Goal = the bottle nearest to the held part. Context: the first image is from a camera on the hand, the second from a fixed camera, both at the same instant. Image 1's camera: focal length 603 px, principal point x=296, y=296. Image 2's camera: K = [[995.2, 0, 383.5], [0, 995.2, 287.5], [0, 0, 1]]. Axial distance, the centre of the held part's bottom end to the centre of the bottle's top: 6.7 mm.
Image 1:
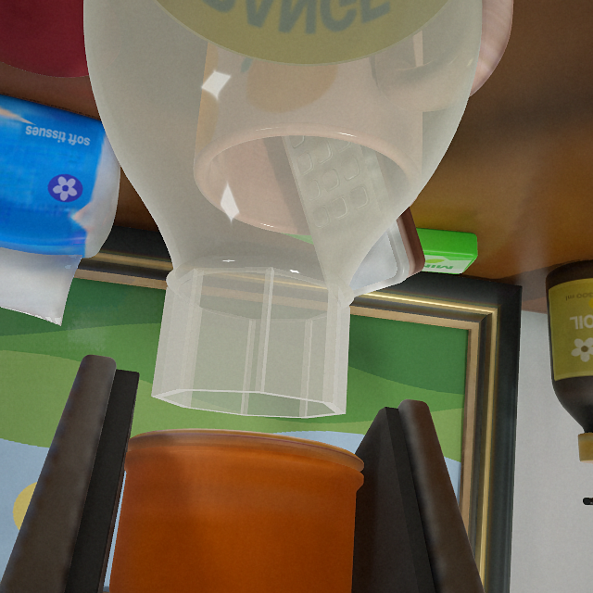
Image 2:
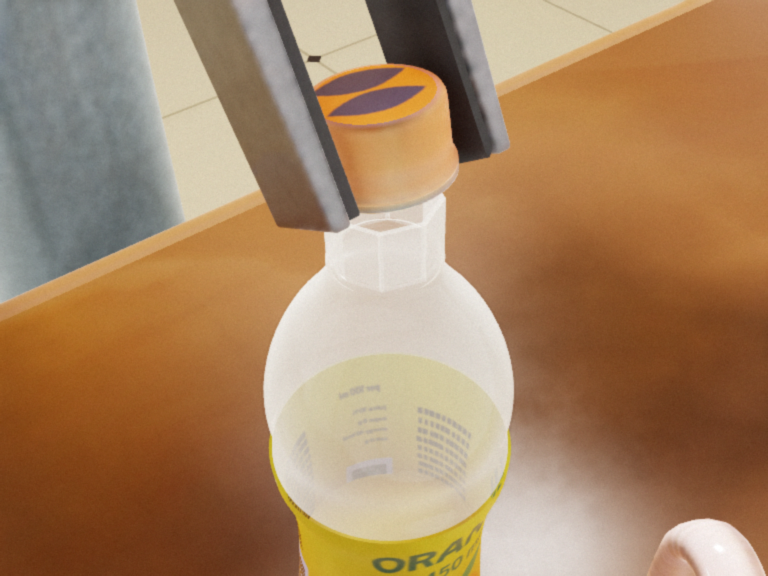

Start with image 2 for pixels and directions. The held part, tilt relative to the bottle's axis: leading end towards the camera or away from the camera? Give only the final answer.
Towards
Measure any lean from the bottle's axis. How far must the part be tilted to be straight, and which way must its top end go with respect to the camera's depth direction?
4 degrees, top end toward the camera
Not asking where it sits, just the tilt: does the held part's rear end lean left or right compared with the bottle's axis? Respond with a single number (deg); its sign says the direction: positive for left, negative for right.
4
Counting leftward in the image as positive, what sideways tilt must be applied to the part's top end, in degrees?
-4°
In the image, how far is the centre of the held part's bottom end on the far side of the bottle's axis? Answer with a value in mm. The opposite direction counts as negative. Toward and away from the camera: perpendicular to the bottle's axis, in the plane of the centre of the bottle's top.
0
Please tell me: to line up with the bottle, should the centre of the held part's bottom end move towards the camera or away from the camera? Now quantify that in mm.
0 mm
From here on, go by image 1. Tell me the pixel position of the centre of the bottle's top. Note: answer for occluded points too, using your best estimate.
x=250, y=406
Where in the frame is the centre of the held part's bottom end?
x=245, y=453
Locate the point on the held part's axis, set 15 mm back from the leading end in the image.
x=233, y=567
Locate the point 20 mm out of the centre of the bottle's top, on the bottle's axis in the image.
x=236, y=553
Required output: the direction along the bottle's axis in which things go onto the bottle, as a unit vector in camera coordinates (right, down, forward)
[0.07, -0.95, 0.31]
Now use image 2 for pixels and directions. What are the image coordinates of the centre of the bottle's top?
x=383, y=196
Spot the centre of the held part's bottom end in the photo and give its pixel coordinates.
x=383, y=173
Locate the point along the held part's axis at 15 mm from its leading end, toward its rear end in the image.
x=376, y=114
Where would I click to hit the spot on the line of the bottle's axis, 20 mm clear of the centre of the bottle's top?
x=380, y=121
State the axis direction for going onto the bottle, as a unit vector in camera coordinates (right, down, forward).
[0.03, 0.75, 0.66]
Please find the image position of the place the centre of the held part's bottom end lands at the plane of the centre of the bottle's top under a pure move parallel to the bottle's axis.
x=384, y=197
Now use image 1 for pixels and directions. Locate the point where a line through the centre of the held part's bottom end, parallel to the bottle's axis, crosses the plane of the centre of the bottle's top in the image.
x=249, y=406
